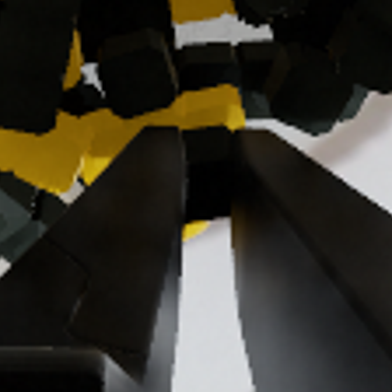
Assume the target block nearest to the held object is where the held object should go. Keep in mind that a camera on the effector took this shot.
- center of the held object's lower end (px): [202, 156]
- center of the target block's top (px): [162, 149]
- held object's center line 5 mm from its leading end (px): [205, 183]
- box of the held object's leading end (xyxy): [161, 122, 243, 188]
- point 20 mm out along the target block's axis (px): [169, 247]
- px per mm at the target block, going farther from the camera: 7.2
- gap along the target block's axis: 0.0033 m
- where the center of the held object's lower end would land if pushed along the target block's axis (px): [200, 142]

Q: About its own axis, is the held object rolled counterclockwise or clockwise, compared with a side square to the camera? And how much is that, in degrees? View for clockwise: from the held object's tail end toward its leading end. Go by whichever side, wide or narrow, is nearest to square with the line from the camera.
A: counterclockwise, 4 degrees

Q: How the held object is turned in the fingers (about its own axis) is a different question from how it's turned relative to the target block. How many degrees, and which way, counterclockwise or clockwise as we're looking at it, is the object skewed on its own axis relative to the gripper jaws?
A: 12 degrees counterclockwise

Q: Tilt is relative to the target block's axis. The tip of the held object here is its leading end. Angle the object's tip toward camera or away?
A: away

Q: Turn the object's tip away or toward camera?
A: away
